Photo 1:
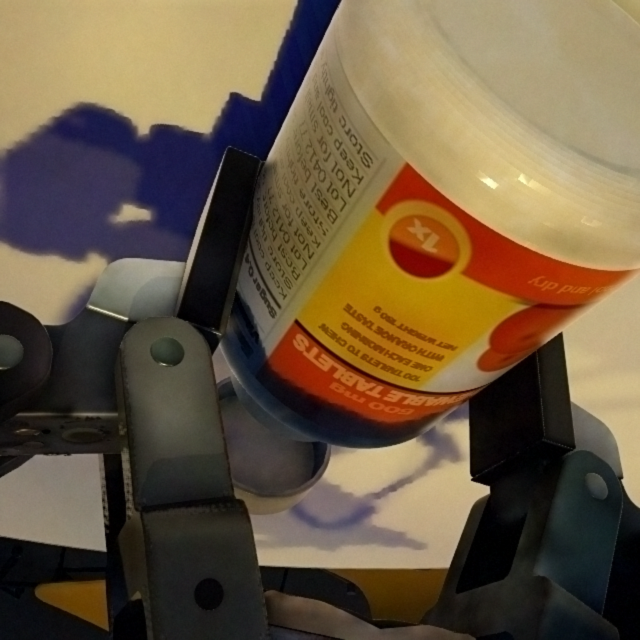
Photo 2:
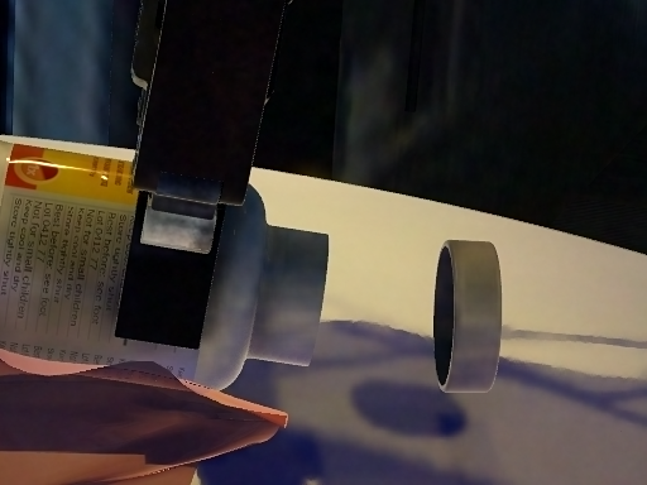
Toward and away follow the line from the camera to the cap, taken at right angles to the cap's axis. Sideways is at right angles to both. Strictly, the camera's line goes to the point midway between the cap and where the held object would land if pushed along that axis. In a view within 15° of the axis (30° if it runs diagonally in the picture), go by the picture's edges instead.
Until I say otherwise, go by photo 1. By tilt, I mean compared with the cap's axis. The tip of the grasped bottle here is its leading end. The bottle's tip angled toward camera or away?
away
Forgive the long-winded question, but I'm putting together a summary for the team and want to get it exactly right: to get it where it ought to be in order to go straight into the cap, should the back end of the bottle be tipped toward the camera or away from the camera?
Away
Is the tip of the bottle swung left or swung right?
It's swung left.
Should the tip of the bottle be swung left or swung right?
It should be swung right.
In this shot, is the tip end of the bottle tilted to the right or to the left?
It's tilted to the left.
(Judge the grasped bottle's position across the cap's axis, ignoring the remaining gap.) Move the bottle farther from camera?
Yes
